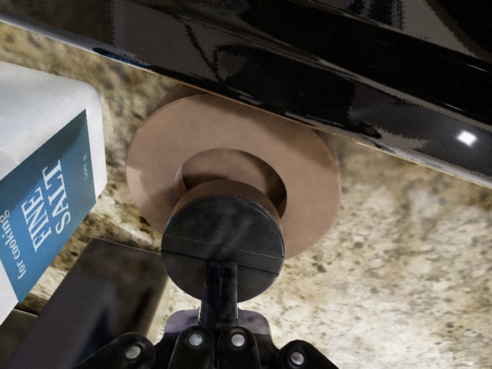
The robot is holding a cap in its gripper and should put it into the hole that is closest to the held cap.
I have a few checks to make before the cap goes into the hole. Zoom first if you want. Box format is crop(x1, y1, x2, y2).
crop(130, 120, 330, 320)
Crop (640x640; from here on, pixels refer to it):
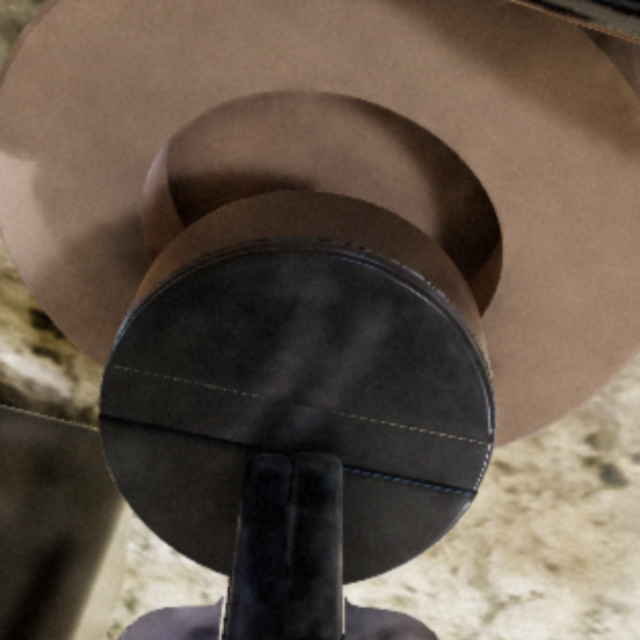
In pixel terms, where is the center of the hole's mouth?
(319, 246)
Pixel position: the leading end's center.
(306, 354)
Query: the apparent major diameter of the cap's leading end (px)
354 px
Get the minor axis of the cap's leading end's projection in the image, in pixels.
309 px
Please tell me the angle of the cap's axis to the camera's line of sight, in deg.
30°
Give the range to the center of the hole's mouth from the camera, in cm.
16.2 cm
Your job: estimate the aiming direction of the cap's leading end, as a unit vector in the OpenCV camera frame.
[0.01, -0.37, 0.93]
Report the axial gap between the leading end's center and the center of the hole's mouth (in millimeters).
9 mm
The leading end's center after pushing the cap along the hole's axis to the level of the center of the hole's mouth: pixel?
(316, 315)
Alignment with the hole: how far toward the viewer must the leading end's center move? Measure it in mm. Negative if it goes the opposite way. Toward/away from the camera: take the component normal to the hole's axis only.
15
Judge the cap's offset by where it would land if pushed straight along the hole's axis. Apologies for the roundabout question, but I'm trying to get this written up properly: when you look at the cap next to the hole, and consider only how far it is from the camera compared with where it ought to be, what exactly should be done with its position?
Move it closer to the camera
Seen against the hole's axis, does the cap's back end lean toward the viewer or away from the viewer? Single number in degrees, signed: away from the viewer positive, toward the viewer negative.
-18
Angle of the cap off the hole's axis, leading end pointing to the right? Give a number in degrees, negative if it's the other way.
-4
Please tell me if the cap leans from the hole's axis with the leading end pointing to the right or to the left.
left
